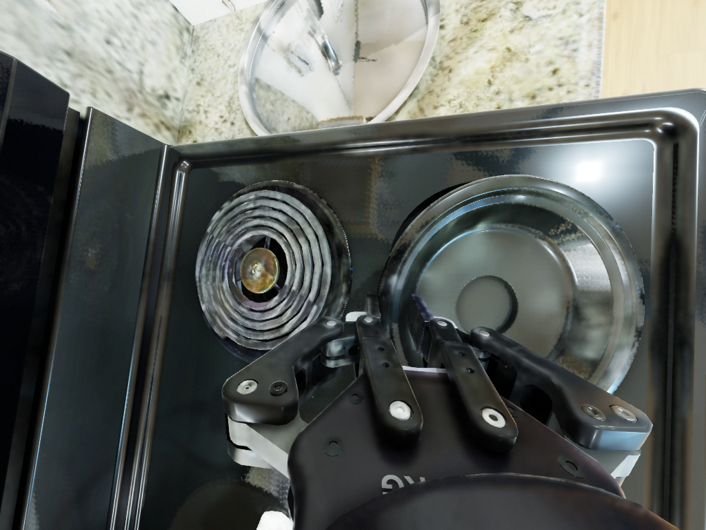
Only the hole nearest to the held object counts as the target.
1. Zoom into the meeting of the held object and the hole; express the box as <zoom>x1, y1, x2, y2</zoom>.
<zoom>260, 90, 700, 530</zoom>
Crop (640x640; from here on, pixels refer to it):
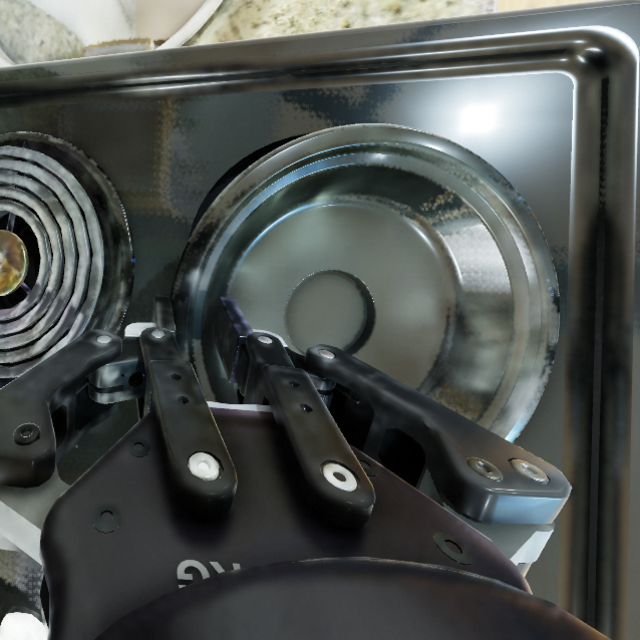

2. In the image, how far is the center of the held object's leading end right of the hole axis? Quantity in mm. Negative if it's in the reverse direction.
-2.1

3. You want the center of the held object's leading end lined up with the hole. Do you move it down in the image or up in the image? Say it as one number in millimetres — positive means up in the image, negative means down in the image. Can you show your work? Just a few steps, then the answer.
Leading end at (325, 314), hole at (317, 260)
Gap along the axis ≈ 30.4 mm
Pushed straight in, it lands at (316, 310)
Its miss has a component of 50.3 px down in the image
Scale that way ≈ 1.57 px/mm
Offset = 50.3 / 1.57 = 32.0 mm
Answer: 32.0

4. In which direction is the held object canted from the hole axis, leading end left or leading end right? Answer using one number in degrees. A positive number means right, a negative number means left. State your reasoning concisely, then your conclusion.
Leading end at (325, 314)
30 mm back along its center line: (361, 331)
If it were straight, that would be at (337, 319)
The difference has a component of 24.5 px right
At about 2.41 px/mm, that's 24.5 / 2.41 = 10.2 mm
Its back end leans asin(10.2 / 30) = 20° that way, so its leading end points left
Answer: -20

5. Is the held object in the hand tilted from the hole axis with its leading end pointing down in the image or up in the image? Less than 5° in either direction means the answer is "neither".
up

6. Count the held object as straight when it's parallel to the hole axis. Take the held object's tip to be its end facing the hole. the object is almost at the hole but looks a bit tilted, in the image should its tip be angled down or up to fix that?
its tip should be angled down.
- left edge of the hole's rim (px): (186, 262)
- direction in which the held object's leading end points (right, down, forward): [-0.03, -0.10, 0.99]
